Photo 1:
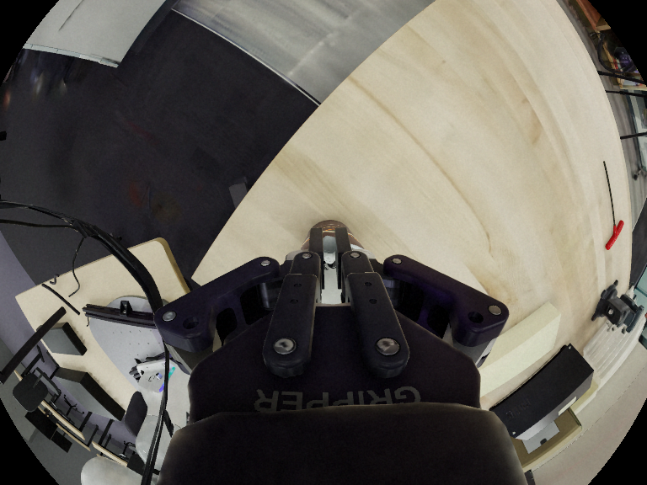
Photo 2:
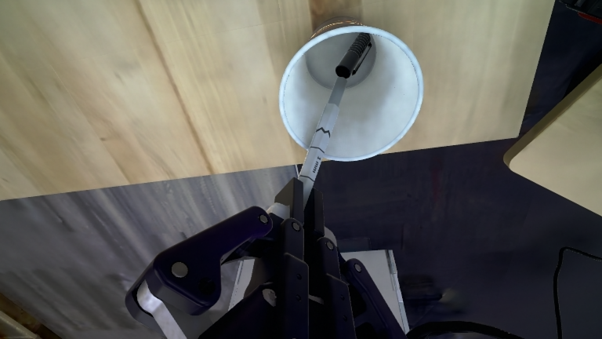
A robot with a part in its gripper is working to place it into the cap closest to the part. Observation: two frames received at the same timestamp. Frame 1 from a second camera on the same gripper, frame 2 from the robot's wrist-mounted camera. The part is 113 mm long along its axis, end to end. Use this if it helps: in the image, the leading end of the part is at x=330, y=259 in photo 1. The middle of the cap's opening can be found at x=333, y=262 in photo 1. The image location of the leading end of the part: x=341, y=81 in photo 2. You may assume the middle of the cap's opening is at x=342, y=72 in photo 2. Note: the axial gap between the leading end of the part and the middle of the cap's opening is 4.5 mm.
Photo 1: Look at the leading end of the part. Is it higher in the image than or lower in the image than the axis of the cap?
Higher

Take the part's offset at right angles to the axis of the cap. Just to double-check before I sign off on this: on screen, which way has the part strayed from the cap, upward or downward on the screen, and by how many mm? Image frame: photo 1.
Upward, 2.8 mm

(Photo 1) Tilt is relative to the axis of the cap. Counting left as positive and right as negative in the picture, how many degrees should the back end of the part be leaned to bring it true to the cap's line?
-9.3°

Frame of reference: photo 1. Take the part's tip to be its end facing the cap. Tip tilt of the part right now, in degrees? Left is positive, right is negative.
-9.3°

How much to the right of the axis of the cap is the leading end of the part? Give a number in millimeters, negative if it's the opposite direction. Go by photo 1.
-3.9

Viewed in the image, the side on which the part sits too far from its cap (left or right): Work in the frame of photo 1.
Left

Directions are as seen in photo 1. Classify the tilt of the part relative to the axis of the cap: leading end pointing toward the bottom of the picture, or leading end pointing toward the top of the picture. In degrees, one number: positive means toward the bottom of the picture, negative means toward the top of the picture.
-1.0
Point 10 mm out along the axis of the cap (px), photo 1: x=334, y=261
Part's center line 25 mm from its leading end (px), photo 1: x=329, y=257
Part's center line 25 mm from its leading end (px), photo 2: x=332, y=106
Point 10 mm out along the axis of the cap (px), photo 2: x=337, y=80
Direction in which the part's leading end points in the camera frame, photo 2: [0.32, -0.85, 0.42]
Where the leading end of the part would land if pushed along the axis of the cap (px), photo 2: x=343, y=77
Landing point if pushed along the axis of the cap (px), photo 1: x=329, y=260

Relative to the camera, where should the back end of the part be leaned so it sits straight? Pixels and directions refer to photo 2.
Toward the camera

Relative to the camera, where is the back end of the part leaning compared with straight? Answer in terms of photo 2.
Away from the camera

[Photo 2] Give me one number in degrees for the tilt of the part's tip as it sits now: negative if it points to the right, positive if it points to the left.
+9.2°

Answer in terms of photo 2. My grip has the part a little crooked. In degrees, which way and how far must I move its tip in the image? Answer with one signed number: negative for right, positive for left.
-9.2°

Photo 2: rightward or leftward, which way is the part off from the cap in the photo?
rightward

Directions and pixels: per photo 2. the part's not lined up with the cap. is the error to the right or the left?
to the right

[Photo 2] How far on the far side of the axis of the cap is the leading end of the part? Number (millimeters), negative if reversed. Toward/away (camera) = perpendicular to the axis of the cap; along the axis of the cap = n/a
3.8

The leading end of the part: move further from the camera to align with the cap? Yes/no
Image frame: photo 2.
No
